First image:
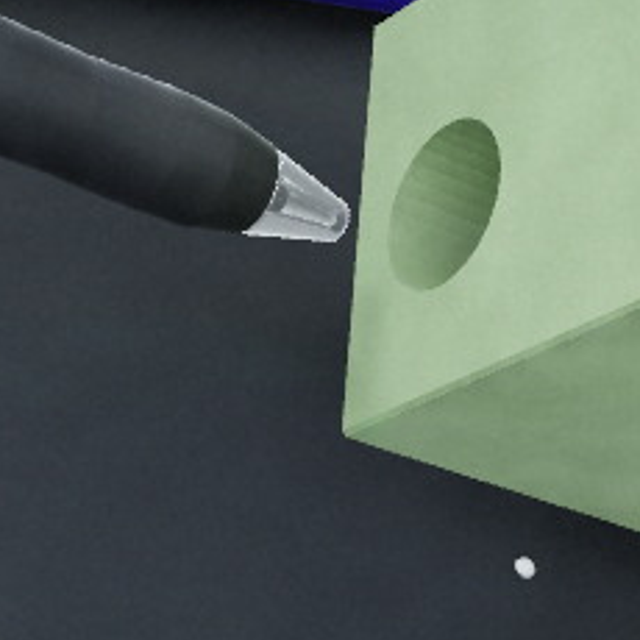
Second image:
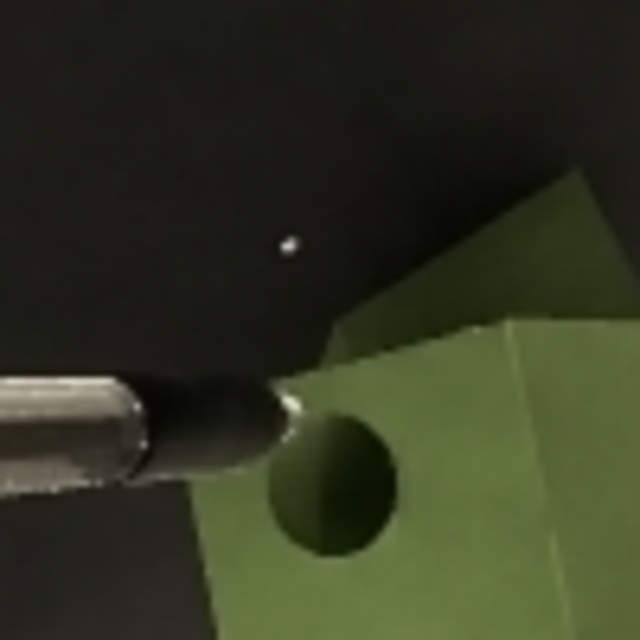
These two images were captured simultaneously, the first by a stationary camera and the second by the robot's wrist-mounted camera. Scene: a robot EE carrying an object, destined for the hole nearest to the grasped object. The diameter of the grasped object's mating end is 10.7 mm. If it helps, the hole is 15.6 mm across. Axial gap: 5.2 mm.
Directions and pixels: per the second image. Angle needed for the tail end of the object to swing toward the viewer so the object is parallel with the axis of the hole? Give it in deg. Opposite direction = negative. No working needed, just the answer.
-1
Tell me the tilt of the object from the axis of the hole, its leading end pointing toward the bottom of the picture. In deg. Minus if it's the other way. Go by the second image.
0
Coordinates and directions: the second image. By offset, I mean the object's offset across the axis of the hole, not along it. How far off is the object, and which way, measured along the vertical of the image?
7.8 mm toward the top
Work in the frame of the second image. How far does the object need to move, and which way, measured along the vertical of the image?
7.8 mm toward the bottom
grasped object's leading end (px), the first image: (338, 222)
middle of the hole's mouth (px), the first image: (442, 204)
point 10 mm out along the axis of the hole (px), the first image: (347, 165)
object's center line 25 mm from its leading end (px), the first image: (87, 121)
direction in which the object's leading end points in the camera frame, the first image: [0.77, 0.33, 0.55]
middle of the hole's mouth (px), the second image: (331, 485)
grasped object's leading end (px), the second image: (289, 416)
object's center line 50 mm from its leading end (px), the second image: (43, 433)
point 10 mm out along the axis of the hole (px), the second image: (290, 490)
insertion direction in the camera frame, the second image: [0.59, 0.06, 0.81]
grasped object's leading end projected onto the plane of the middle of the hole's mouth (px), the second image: (310, 414)
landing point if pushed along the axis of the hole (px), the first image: (386, 241)
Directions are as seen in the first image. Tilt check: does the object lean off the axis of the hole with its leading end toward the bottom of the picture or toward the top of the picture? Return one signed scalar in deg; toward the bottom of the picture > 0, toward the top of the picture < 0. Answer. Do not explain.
1
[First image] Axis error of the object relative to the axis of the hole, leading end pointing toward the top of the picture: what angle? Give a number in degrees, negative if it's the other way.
-1
